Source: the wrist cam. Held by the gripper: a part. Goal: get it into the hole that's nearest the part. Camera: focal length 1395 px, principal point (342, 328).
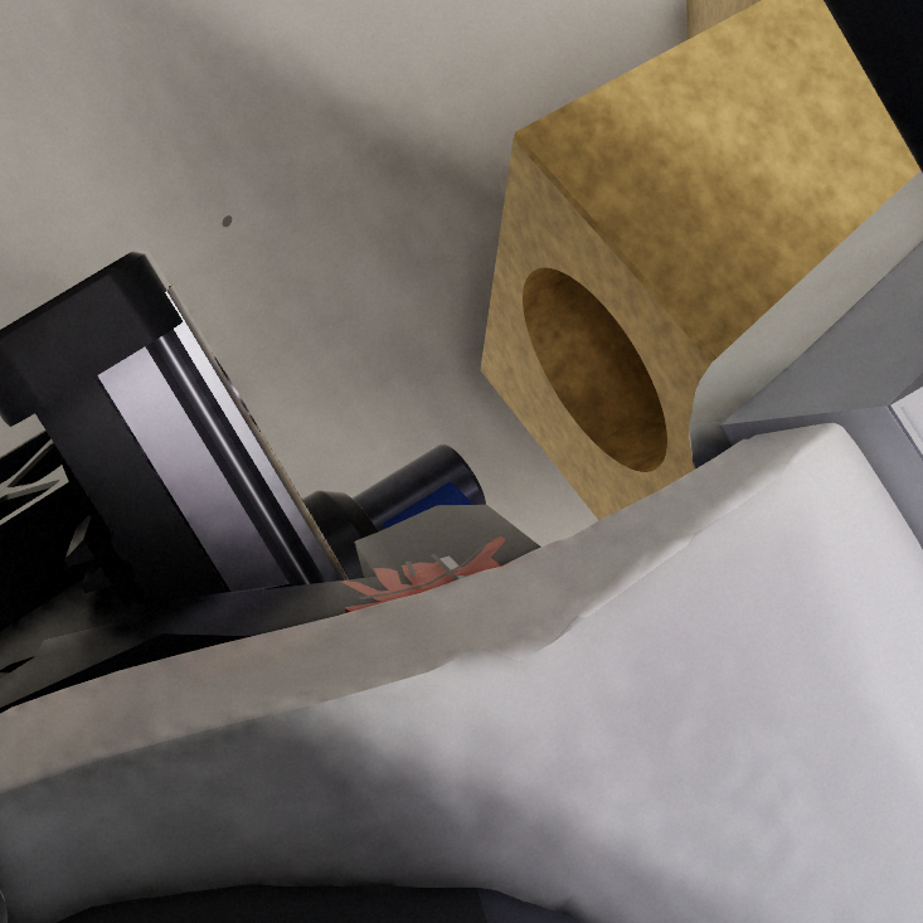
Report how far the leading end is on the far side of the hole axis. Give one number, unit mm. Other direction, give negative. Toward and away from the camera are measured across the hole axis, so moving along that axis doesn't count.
-1.6
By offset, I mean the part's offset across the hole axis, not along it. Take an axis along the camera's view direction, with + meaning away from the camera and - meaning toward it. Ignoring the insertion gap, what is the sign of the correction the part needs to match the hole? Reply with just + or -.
+
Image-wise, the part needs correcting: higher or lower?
Higher
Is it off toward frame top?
No
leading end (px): (462, 477)
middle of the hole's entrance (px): (591, 371)
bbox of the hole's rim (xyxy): [522, 267, 667, 471]
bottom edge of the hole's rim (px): (654, 471)
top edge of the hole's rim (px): (529, 272)
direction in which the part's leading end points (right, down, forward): [0.84, -0.48, 0.27]
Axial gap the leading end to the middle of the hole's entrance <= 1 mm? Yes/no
no
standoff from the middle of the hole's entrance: 23.1 mm
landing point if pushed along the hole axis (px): (608, 389)
